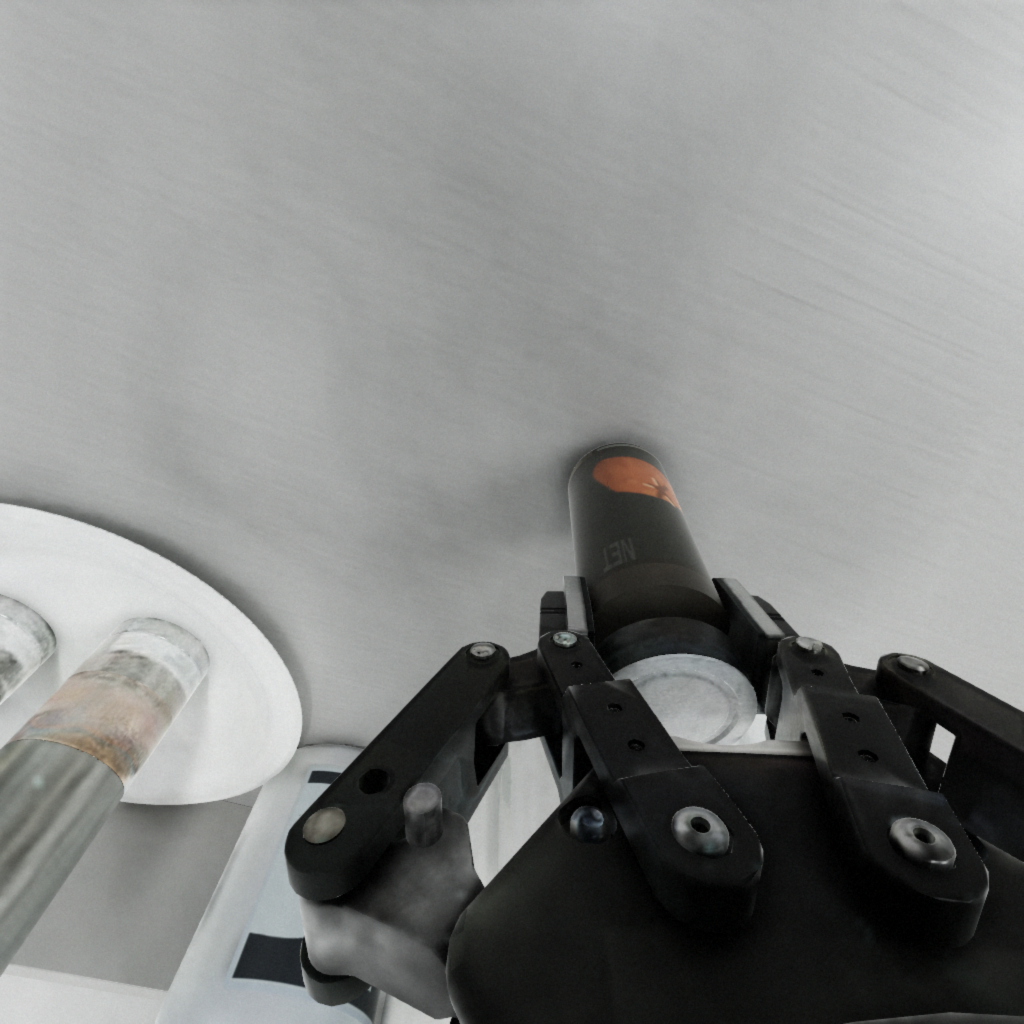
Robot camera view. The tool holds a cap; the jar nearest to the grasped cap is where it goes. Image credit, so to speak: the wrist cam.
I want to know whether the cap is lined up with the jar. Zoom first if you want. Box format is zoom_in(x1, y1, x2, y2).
zoom_in(530, 470, 820, 760)
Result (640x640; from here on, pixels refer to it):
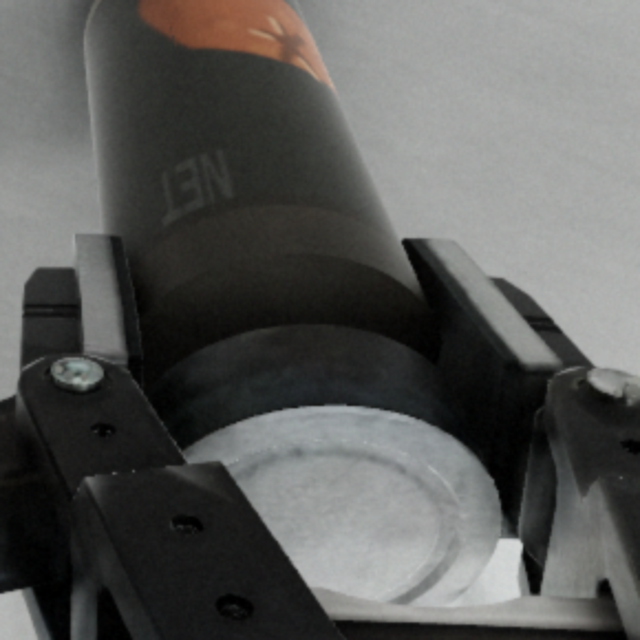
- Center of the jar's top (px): (277, 378)
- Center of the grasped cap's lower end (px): (290, 450)
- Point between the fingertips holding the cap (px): (250, 294)
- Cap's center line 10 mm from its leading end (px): (307, 519)
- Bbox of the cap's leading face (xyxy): [121, 324, 462, 558]
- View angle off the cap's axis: 50°
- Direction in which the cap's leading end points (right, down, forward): [0.04, -0.52, 0.85]
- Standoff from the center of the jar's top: 8.4 mm
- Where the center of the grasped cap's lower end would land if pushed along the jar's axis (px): (277, 397)

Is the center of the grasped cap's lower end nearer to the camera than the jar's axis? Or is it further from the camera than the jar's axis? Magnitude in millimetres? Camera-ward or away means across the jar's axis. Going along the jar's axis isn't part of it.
3.4 mm further

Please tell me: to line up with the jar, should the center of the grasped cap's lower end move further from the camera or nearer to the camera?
Nearer
